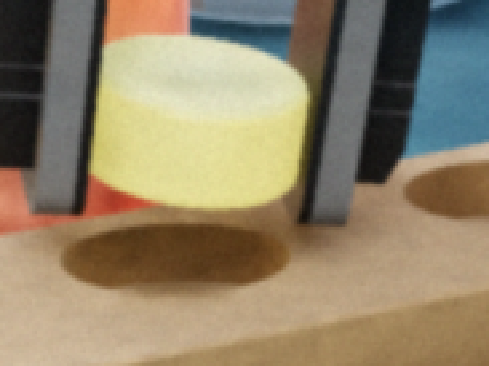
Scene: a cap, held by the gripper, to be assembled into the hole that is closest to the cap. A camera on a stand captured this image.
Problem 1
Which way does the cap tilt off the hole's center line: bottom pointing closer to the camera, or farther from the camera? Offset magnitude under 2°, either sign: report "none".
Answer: Farther
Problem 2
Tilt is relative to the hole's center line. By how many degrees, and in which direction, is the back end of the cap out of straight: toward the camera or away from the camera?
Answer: 5°, toward the camera
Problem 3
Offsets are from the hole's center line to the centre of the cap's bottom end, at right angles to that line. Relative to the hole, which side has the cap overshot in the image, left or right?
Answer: Right
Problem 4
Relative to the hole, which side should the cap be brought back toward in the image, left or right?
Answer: Left
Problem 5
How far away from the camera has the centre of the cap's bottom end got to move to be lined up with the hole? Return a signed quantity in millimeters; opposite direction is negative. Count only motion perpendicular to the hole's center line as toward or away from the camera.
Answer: -3.7
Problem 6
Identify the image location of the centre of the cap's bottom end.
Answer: [185, 168]
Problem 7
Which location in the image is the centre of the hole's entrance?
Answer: [175, 257]
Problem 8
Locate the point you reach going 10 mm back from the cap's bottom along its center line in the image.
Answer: [195, 98]
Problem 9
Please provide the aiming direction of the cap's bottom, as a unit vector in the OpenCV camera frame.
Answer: [-0.13, 0.91, 0.40]
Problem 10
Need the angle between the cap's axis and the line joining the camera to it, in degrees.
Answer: 68
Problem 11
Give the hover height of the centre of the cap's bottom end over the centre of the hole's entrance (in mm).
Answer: 11.1
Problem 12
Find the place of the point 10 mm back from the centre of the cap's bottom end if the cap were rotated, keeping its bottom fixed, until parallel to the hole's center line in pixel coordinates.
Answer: [184, 95]
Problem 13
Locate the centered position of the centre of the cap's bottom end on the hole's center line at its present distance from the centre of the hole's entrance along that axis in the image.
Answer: [173, 177]
